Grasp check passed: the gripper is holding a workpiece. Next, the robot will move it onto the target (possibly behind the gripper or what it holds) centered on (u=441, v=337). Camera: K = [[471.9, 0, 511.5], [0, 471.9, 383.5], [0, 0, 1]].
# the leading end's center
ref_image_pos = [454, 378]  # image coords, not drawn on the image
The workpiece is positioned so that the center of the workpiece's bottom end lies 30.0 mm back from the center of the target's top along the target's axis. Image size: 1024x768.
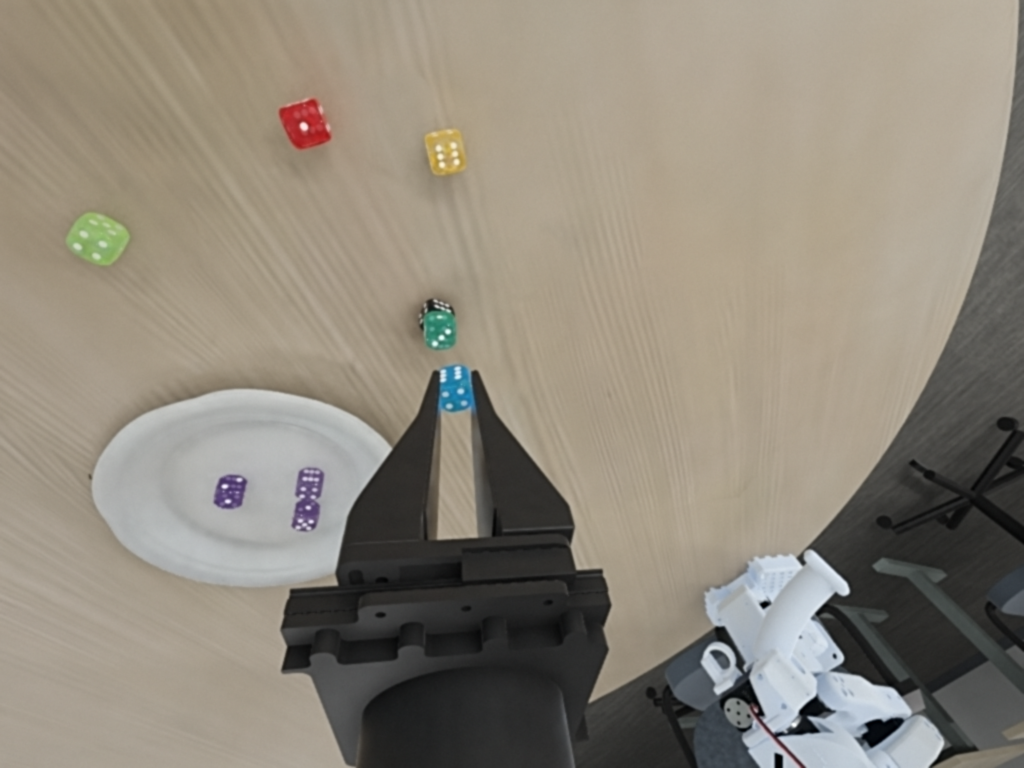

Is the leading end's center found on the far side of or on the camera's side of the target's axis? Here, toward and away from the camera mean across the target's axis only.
far side
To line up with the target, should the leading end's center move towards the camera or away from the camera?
towards
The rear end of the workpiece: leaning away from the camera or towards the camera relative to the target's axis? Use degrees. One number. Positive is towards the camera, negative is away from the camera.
1
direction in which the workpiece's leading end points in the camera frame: [-0.11, -0.58, 0.81]
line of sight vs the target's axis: 30 deg
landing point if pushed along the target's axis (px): [445, 341]
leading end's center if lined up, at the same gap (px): [449, 374]
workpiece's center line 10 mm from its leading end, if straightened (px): [457, 392]
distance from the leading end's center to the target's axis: 3 mm
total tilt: 7 deg
